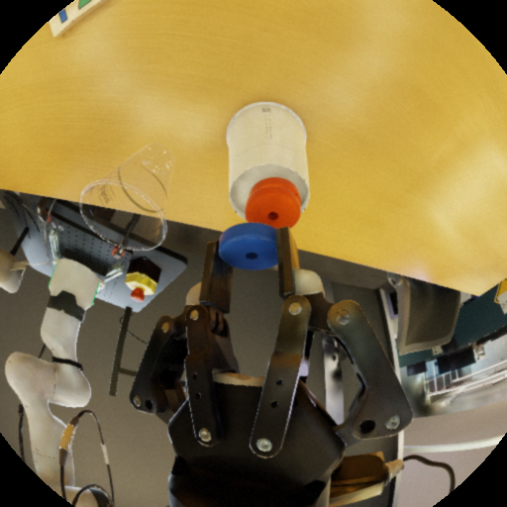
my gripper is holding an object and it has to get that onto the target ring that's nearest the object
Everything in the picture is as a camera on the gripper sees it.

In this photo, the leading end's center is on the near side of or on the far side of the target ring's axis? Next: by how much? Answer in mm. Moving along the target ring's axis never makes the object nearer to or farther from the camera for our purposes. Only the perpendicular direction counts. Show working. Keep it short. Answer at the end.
Leading end at (252, 241), target ring at (273, 216)
Gap along the axis ≈ 25.1 mm
Pushed straight on, it lands at (253, 211)
Its miss has a component of 5.4 px to the near side
Scale that way ≈ 1.08 px/mm
Offset = 5.4 / 1.08 = 5.0 mm
=> near side, 5.0 mm

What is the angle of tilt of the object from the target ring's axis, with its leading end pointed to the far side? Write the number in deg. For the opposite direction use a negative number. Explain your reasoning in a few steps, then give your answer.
If it were straight, the object would be seen about 52° from end-on
It's seen about 56° from end-on
Its tail end leans 56 - 52 = 4° to the far side, so its leading end points to the near side
=> -4
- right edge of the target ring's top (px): (300, 216)
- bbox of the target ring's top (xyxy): [245, 195, 300, 234]
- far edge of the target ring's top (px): (272, 234)
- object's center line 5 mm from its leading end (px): (252, 248)
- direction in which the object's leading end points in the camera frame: [0.02, -0.86, 0.51]
